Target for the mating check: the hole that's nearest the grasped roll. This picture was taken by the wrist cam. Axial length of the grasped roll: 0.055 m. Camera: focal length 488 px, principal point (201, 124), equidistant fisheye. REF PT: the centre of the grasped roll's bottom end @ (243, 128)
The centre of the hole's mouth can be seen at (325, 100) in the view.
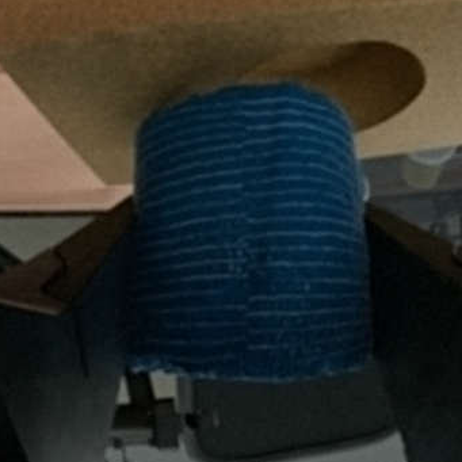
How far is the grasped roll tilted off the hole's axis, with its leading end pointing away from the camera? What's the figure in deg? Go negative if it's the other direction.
1
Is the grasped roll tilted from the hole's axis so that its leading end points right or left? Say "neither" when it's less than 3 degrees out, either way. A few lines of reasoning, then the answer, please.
Leading end at (243, 128)
50 mm back along its center line: (247, 352)
If it were straight, that would be at (267, 351)
The difference has a component of 18.9 px left
At about 4.93 px/mm, that's 18.9 / 4.93 = 3.8 mm
Its back end leans asin(3.8 / 50) = 4° that way, so its leading end points right
Final answer: Right
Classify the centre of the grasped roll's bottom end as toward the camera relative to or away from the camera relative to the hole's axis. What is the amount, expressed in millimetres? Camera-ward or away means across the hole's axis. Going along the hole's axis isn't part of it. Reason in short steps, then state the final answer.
Leading end at (243, 128), hole at (325, 100)
Gap along the axis ≈ 6.0 mm
Pushed straight in, it lands at (240, 104)
Its miss has a component of 10.3 px toward the camera
Scale that way ≈ 1.89 px/mm
Offset = 10.3 / 1.89 = 5.4 mm
Final answer: Toward, 5.4 mm
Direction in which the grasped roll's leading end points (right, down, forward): [0.00, -0.90, 0.44]
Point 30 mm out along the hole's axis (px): (348, 220)
